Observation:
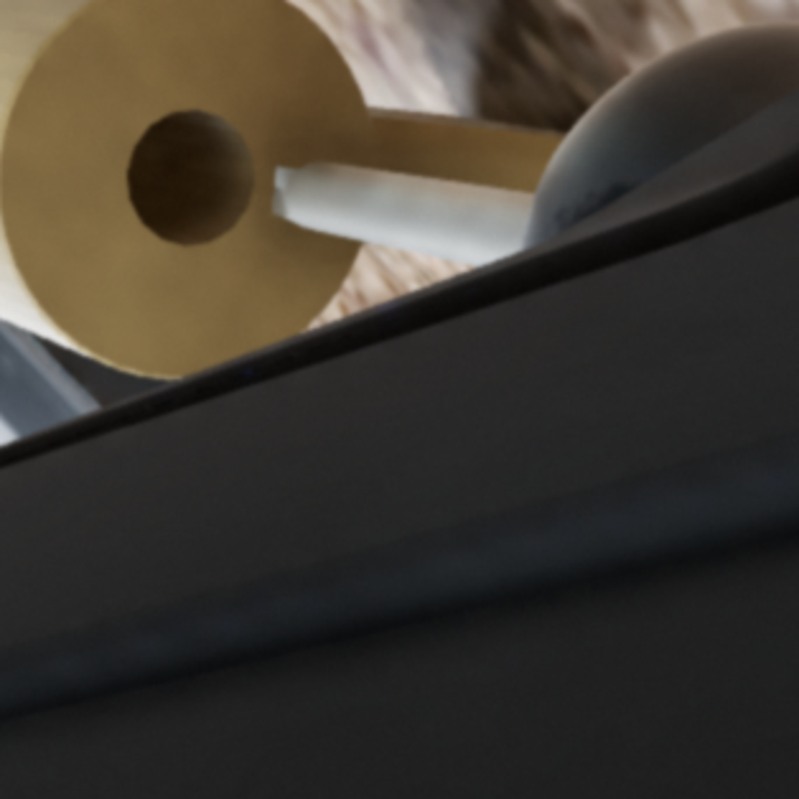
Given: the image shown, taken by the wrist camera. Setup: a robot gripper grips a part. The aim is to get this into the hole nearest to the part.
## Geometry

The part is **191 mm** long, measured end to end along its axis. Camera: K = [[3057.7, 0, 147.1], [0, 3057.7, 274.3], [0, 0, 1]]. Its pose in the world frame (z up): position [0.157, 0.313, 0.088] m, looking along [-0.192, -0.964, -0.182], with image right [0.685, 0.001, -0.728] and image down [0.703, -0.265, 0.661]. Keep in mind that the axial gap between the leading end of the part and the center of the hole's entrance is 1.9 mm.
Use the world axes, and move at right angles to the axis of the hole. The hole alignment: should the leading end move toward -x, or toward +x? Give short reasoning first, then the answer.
Move toward the bottom of the picture ≈ 0.8 mm, along [0.52, -0.29, 0.81]
Move further from the camera ≈ -6.6 mm, along [0.70, -0.40, -0.59]
x: 0.8 × 0.52 + -6.6 × 0.7 = -4.2 mm
Answer: -x

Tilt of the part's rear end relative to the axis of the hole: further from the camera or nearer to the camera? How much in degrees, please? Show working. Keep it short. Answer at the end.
If it were straight, the part would be seen about 23° from end-on
It's seen about 17° from end-on
Its rear end leans 23 - 17 = 6° nearer to the camera, so its leading end points further from the camera
Answer: 6° nearer

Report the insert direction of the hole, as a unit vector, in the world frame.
[-0.49, -0.87, 0.00]

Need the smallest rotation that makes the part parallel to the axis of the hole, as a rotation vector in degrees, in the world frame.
[-3, 2, -6]

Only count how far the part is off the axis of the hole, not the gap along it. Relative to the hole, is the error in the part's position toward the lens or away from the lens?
Away from the lens

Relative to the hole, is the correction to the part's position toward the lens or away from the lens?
Toward the lens
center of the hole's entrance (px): [191, 177]
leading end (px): [280, 188]
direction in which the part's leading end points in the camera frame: [-0.24, -0.08, 0.97]
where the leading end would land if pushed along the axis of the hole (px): [270, 186]
